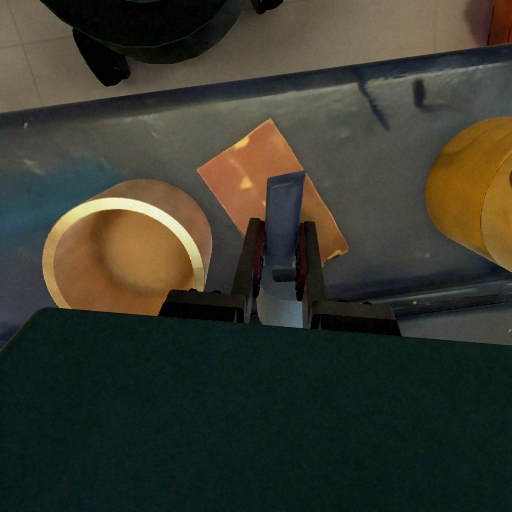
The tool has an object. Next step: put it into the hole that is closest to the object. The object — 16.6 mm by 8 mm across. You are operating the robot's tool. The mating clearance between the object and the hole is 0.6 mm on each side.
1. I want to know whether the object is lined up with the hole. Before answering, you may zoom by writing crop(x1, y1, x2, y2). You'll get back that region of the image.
crop(190, 140, 370, 320)
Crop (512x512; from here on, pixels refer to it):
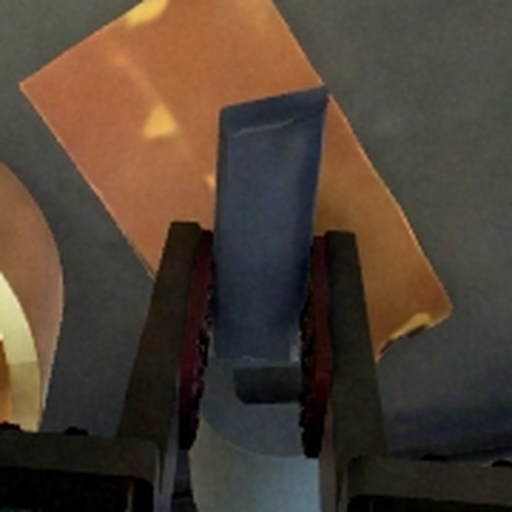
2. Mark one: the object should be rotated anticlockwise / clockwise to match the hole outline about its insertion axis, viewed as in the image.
anticlockwise
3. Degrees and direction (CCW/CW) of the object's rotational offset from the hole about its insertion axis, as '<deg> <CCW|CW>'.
8 CW
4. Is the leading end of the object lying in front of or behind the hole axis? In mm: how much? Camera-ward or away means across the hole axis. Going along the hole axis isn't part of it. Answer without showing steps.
3.7 mm in front
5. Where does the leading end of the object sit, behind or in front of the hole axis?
in front
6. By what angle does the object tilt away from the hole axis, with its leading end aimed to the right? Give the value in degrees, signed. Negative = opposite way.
-1
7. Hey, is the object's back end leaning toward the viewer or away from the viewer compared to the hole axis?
away
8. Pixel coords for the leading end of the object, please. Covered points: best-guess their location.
[252, 352]
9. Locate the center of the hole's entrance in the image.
[279, 384]
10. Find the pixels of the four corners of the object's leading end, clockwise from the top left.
[210, 335], [297, 341], [297, 369], [207, 362]
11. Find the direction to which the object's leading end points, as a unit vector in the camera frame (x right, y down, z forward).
[-0.02, 0.78, 0.62]
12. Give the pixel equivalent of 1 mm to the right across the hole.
5.0
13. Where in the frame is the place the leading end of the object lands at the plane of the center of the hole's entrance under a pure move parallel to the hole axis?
[250, 396]
